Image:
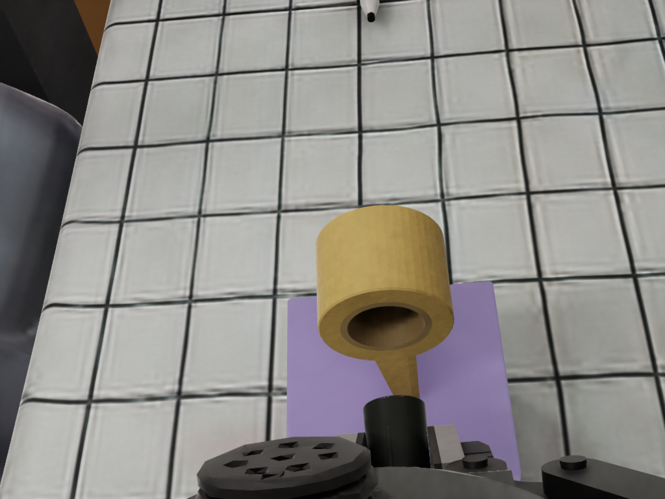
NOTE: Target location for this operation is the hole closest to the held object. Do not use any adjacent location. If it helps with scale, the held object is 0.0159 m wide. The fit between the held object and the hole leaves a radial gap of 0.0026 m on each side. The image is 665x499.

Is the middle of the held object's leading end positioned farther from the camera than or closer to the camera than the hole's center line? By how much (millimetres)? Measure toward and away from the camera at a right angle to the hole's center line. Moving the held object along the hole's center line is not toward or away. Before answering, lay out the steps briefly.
Leading end at (394, 406), hole at (386, 327)
Gap along the axis ≈ 25.5 mm
Pushed straight in, it lands at (387, 321)
Its miss has a component of 5.8 px closer to the camera
Scale that way ≈ 1.95 px/mm
Offset = 5.8 / 1.95 = 3.0 mm
Final answer: 3.0 mm closer

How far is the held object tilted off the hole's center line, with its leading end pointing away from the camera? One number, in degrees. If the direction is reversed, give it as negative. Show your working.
If it were straight, the held object would be seen about 63° from end-on
It's seen about 68° from end-on
Its rear end leans 68 - 63 = 5° farther from the camera, so its leading end points closer to the camera
Final answer: -5

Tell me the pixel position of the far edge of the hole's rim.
(387, 347)

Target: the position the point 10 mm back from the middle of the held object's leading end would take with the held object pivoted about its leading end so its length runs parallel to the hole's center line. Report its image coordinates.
(397, 443)
